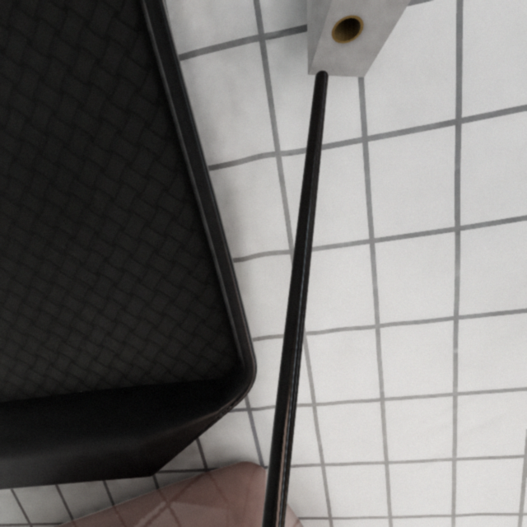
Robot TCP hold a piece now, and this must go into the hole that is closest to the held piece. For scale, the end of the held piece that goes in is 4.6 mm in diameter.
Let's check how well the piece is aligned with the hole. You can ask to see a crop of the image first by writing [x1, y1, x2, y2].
[230, 0, 410, 180]
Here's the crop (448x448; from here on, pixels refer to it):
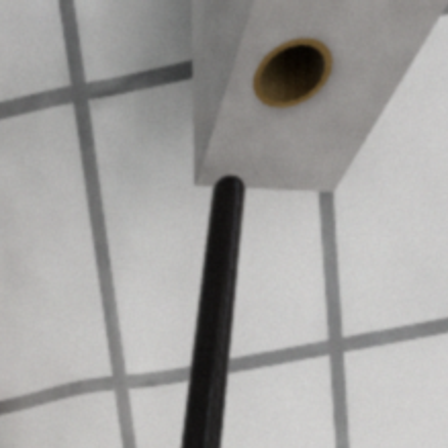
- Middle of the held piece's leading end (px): [229, 183]
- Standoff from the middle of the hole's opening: 6 mm
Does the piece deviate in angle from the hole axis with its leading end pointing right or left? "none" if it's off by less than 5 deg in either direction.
Right
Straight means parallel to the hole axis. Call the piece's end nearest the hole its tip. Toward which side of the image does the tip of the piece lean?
Right
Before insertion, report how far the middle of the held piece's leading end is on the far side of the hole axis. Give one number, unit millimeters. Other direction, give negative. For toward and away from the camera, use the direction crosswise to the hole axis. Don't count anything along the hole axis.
+7
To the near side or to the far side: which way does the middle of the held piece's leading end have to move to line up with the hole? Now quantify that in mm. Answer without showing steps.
Near side, 7 mm
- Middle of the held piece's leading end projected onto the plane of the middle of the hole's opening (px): [228, 138]
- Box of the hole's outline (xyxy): [260, 44, 325, 102]
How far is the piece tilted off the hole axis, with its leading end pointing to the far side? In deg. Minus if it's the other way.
+2
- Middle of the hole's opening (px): [292, 74]
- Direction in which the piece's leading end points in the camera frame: [0.11, -0.99, 0.04]
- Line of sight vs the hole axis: 48 deg
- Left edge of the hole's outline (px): [259, 82]
